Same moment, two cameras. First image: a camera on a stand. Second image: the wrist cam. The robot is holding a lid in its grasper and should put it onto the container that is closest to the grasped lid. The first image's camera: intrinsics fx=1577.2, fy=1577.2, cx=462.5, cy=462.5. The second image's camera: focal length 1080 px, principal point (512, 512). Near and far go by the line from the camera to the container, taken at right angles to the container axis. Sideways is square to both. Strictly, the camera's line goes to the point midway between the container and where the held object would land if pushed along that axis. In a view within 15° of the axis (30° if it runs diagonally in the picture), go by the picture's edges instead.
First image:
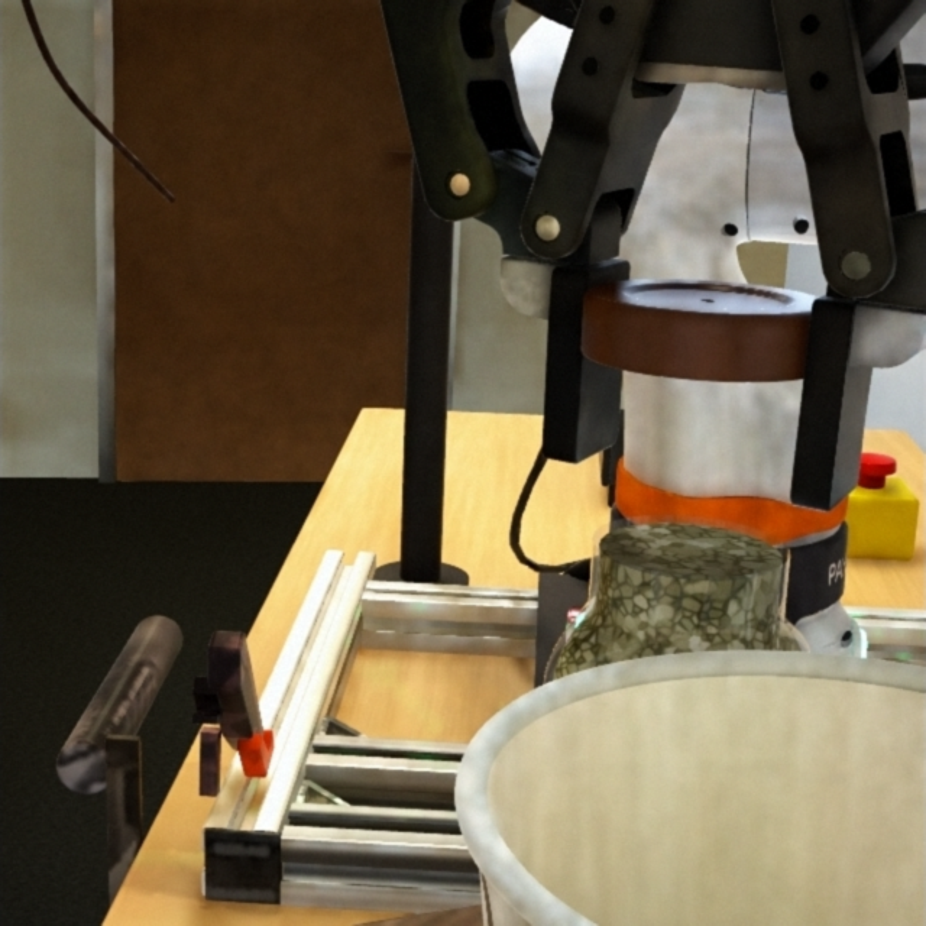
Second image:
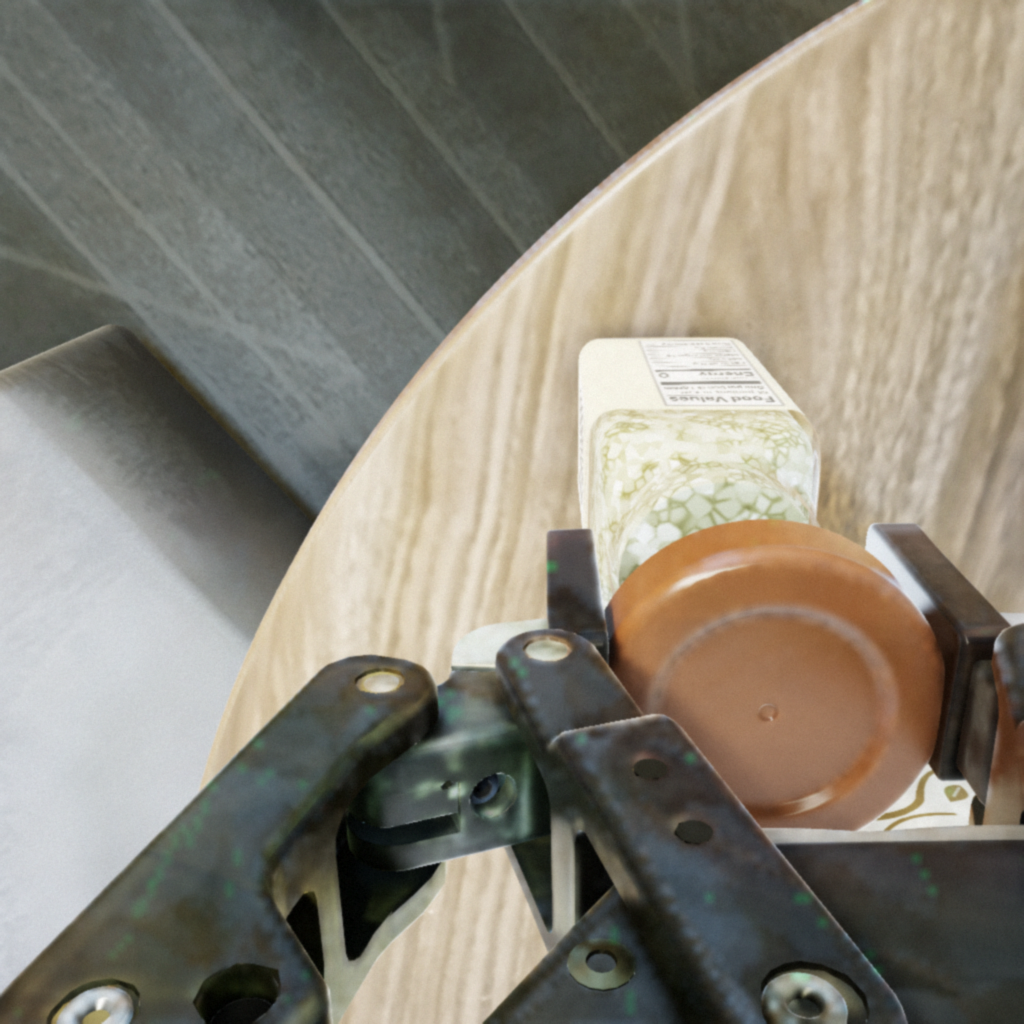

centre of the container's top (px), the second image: (720, 580)
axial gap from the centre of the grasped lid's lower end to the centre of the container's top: 34.7 mm

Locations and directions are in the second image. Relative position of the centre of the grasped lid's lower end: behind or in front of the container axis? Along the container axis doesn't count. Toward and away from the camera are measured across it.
in front
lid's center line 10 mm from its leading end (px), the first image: (708, 304)
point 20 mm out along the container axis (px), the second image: (741, 635)
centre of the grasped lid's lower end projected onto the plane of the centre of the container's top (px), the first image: (688, 539)

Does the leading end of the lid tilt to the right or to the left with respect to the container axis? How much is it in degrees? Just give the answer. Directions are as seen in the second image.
right, 0.2°
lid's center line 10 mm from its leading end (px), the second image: (767, 709)
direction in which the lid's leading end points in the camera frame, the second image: [0.03, -0.34, 0.94]
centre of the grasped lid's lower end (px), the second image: (753, 671)
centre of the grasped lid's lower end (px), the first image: (703, 359)
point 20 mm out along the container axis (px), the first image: (699, 439)
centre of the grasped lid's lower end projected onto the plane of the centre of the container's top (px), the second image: (714, 570)

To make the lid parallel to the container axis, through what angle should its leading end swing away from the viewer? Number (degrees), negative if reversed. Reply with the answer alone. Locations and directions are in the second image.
-0.9
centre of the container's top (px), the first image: (690, 543)

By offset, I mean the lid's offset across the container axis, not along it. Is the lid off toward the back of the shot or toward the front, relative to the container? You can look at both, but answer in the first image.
Toward the back

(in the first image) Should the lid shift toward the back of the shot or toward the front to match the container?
Toward the front
